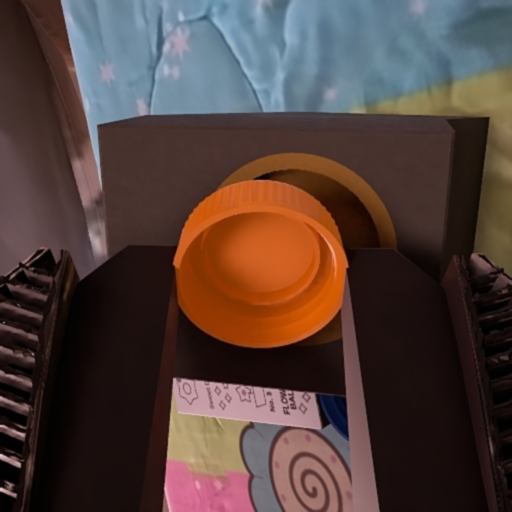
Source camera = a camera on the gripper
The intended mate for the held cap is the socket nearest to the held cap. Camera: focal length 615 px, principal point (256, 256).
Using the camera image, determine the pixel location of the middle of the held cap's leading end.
(260, 246)
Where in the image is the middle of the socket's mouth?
(294, 253)
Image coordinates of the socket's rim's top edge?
(295, 169)
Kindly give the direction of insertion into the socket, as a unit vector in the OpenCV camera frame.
[0.22, -0.29, 0.93]
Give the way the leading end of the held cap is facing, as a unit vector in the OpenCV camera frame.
[0.01, -0.57, 0.82]
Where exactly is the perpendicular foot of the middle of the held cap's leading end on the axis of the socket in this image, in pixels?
(282, 275)
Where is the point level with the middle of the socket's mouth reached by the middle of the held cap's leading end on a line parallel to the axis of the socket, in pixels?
(274, 228)
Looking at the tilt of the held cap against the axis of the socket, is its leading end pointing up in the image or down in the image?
Up
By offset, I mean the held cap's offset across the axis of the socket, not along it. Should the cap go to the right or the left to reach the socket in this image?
The right
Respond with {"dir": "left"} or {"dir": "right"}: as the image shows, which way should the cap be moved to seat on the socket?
{"dir": "right"}
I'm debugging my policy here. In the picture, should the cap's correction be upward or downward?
Downward
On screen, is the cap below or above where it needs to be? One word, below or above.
above
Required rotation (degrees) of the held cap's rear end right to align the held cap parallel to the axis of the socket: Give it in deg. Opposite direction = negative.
-11.5
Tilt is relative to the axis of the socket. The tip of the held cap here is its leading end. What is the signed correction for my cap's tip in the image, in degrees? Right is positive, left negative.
11.5°
